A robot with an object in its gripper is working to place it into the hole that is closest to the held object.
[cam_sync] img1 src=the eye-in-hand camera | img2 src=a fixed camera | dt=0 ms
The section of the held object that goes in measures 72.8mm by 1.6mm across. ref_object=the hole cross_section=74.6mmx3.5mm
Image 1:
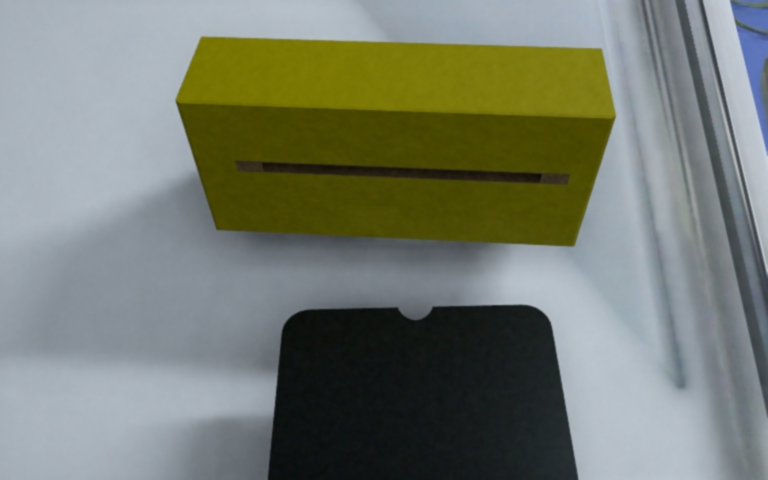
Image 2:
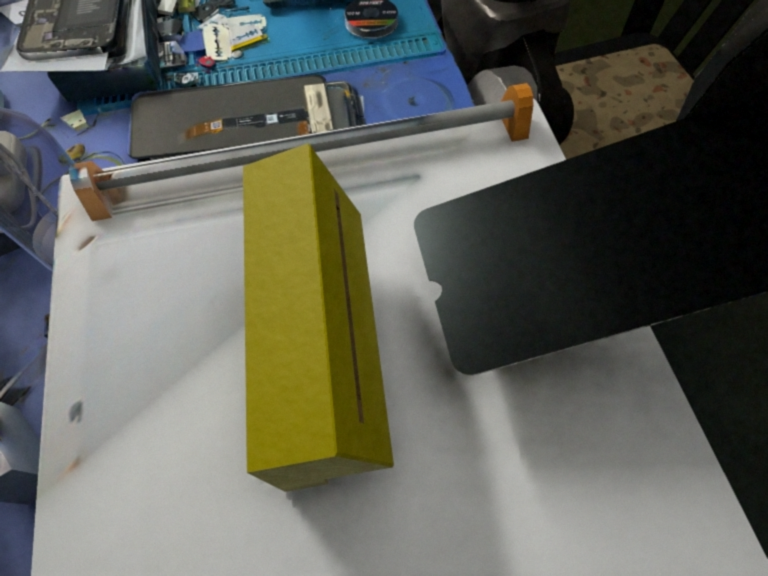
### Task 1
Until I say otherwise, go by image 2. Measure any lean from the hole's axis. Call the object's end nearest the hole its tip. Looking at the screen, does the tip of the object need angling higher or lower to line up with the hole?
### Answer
Higher
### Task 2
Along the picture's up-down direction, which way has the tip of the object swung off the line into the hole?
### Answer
Downward
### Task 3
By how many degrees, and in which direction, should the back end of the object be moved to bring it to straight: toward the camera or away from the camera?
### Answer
4°, toward the camera
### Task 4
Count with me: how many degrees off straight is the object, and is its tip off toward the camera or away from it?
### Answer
4 degrees, toward the camera.
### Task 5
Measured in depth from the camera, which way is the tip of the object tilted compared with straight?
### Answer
Toward the camera
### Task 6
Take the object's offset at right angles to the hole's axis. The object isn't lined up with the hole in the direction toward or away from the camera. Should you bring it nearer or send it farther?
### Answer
Nearer
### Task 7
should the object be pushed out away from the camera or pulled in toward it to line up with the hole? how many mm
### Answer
pulled in toward the camera, 27.5 mm
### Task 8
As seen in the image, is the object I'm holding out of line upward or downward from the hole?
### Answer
downward
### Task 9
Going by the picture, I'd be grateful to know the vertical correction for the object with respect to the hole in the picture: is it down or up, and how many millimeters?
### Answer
Up, 6.8 mm
